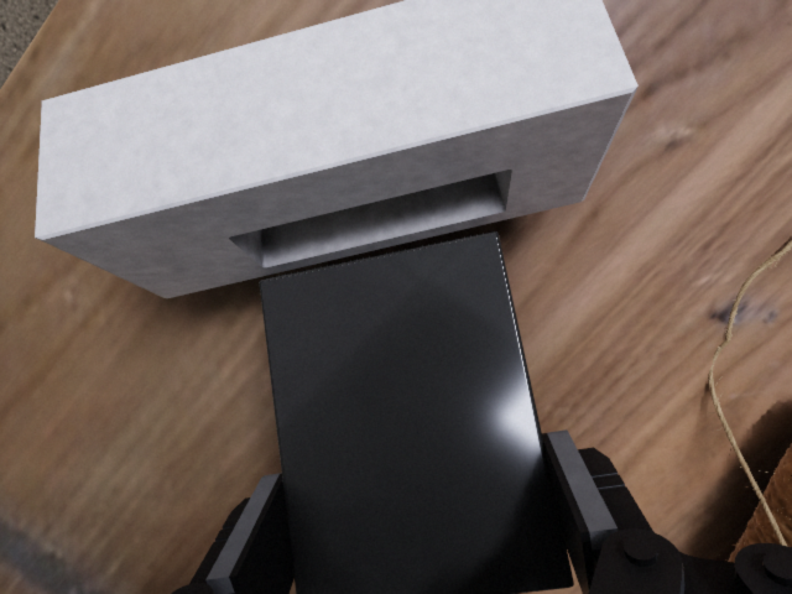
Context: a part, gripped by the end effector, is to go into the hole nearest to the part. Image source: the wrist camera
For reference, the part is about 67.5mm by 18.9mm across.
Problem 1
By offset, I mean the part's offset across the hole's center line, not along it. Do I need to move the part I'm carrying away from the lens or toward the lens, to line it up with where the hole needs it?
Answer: I need to move it toward the lens.

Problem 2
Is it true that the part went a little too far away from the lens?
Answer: Yes

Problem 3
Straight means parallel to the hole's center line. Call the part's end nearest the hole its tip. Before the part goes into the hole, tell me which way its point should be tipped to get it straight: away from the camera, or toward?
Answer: Away

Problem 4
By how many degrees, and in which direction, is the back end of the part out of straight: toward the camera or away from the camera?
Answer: 8°, away from the camera

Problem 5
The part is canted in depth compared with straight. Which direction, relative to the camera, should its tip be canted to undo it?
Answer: Away from the camera
